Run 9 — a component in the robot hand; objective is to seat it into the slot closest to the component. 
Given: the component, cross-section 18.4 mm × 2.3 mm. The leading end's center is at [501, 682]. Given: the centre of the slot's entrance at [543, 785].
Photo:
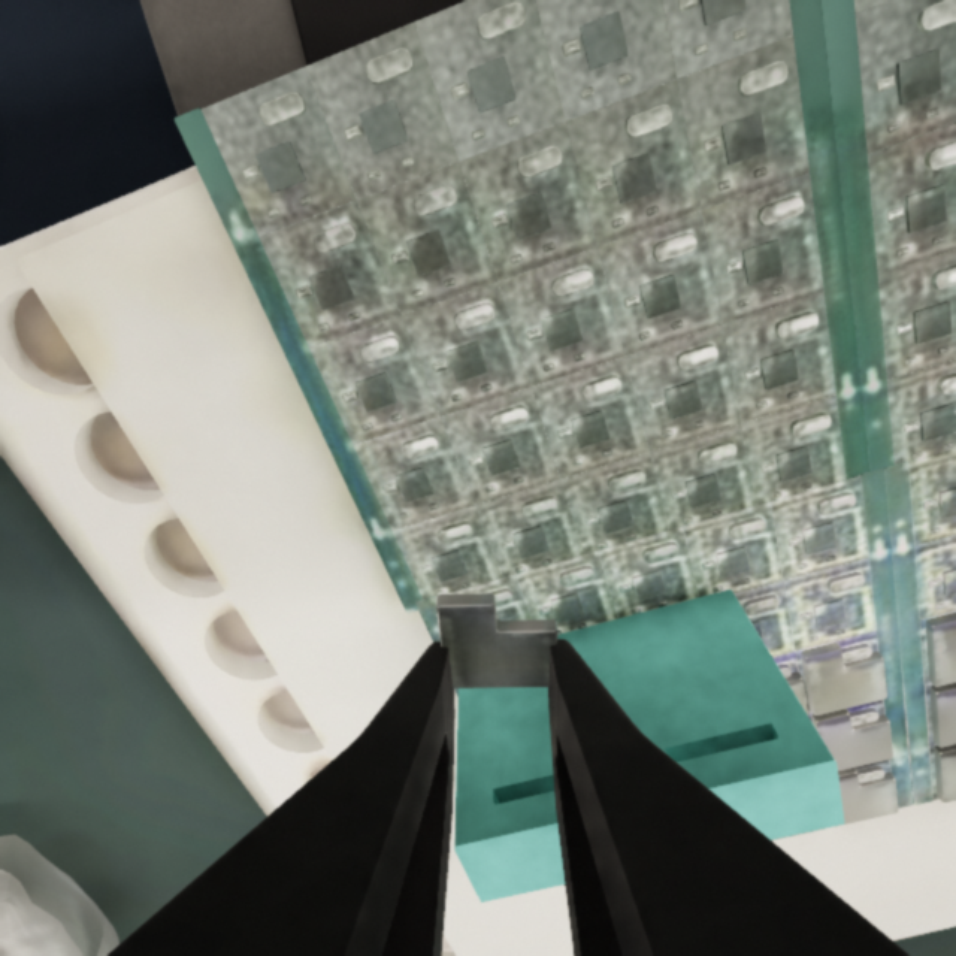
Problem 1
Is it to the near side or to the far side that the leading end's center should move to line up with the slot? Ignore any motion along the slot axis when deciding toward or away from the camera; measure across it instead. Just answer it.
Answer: Far side
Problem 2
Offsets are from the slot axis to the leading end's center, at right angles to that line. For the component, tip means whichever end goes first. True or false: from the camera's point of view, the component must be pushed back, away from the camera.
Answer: True
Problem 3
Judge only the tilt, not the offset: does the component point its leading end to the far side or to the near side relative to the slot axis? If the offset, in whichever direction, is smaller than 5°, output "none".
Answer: Far side
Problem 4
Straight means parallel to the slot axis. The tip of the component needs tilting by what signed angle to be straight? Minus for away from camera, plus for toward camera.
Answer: +14°
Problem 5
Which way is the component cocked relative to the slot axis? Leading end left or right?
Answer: Left
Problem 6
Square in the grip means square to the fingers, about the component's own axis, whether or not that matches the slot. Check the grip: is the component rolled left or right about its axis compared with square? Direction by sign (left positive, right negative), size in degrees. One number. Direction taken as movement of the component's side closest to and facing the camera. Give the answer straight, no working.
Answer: 0
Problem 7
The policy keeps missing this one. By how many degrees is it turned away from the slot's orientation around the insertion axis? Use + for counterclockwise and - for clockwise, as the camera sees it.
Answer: -4°
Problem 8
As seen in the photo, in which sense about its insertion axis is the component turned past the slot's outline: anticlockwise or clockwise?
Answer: clockwise
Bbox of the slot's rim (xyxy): [493, 765, 596, 805]
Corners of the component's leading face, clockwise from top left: [446, 678], [555, 676], [556, 688], [446, 689]
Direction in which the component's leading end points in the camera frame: [0.05, 0.80, 0.59]
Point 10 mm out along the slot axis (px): [528, 747]
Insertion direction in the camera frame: [0.31, 0.86, 0.41]
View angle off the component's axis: 37°
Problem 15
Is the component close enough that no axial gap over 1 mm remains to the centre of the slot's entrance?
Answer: No
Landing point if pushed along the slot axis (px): [544, 792]
